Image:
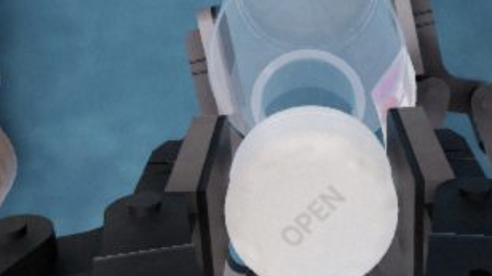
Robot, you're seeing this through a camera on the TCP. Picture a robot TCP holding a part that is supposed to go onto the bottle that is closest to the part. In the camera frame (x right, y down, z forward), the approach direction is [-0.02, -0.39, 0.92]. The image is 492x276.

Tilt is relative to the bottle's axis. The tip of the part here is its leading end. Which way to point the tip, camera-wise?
Toward the camera.

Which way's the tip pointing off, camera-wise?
Away from the camera.

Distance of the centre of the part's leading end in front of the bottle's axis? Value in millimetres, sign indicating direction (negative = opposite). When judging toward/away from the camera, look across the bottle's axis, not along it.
+2.8

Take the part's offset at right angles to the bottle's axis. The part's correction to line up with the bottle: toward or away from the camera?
Away

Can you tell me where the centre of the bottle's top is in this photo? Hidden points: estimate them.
[308, 105]

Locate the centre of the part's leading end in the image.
[310, 182]

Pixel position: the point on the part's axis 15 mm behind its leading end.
[311, 212]

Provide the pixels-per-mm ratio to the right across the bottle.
3.8

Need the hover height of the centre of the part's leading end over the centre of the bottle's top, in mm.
48.4 mm

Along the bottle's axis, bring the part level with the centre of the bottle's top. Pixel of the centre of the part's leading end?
[308, 95]

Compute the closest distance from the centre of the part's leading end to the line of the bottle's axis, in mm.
2.8 mm
